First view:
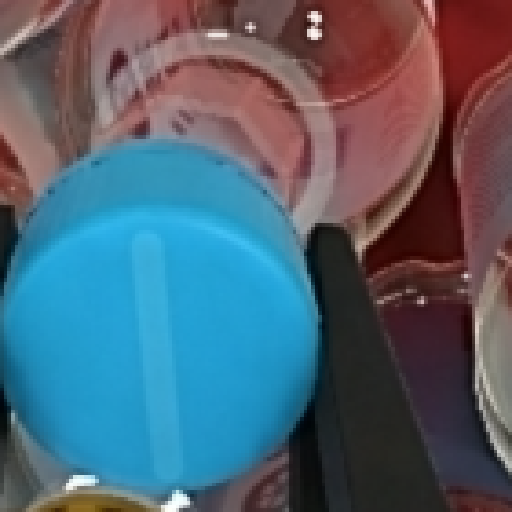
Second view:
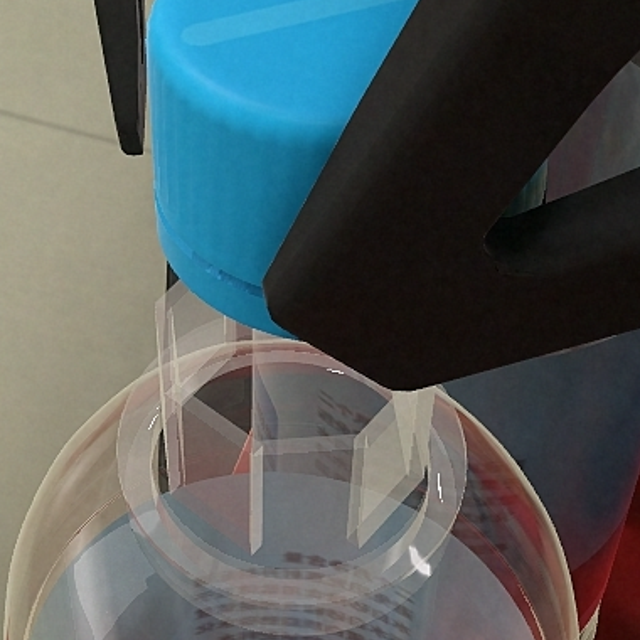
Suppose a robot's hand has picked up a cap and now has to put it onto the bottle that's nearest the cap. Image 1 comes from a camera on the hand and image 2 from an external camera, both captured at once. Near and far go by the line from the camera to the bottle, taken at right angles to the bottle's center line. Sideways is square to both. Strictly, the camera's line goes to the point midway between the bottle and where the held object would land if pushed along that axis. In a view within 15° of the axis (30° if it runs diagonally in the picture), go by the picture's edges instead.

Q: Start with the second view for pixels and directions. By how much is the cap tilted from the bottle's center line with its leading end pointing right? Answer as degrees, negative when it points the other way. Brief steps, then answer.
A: Leading end at (345, 211)
20 mm back along its center line: (346, 6)
If it were straight, that would be at (356, 41)
The difference has a component of 11.5 px left
At about 14.3 px/mm, that's 11.5 / 14.3 = 0.8 mm
Its back end leans asin(0.8 / 20) = 2° that way, so its leading end points right
So: 2

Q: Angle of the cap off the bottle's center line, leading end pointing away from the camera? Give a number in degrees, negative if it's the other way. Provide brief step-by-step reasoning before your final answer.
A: If it were straight, the cap would be seen about 38° from end-on
It's seen about 48° from end-on
Its back end leans 48 - 38 = 10° farther from the camera, so its leading end points closer to the camera
So: -10

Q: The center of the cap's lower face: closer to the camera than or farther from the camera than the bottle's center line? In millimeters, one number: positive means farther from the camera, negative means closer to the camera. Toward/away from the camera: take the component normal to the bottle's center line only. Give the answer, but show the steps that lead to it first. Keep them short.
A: The second view: leading end at (345, 211), bottle at (292, 337)
The first view: leading end at (158, 277), bottle at (187, 195)
Let g be the gap along the axis, d the offset away from the second view's camera, and s the offset to the right in the second view
s ≈ 3.8 mm
In the second view it looks 10.1 mm out along the axis: 0.56 g + 0.83 d - 0.02 s = 10.1
In the first view it looks 1.9 mm across the axis (right is positive): 0.98 d + 0.21 s = 1.9
Solving: g = 16.5 mm, d = 1.1 mm
So: 1.1
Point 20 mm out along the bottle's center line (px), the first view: (152, 252)
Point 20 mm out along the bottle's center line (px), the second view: (296, 193)
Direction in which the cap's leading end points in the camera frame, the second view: [0.15, 0.76, 0.63]
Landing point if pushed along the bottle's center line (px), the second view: (338, 329)
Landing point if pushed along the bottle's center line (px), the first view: (186, 228)

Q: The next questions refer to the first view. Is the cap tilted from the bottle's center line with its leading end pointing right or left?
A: Left
